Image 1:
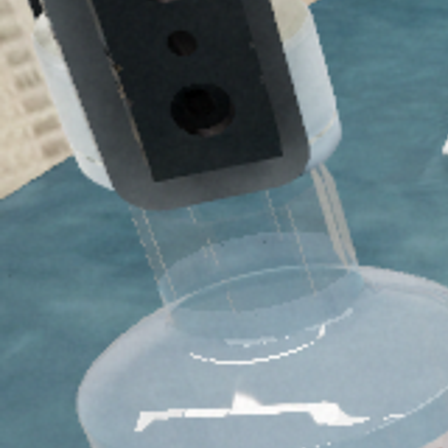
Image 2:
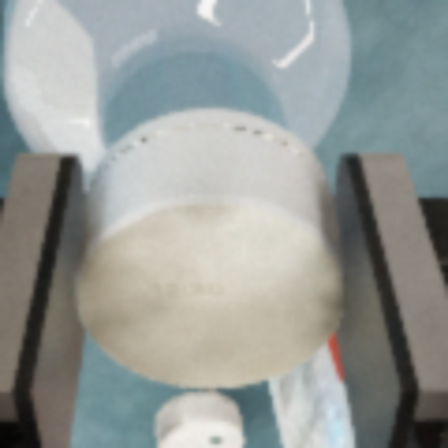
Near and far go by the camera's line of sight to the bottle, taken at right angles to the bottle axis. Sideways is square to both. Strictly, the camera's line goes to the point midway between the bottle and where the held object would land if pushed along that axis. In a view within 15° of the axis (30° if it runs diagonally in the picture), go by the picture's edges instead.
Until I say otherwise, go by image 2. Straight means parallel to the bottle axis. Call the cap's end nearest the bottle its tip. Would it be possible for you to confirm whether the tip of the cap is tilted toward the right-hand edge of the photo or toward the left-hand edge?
It is tilted toward the right-hand edge.
